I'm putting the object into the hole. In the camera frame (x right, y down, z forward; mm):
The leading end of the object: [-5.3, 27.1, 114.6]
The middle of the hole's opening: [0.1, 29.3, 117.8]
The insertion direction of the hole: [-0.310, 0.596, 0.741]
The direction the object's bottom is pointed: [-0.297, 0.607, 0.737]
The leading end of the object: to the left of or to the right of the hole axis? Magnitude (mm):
6.3 mm left
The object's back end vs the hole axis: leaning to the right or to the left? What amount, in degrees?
1 deg left
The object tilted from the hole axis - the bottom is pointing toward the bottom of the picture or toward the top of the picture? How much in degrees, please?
1 deg down
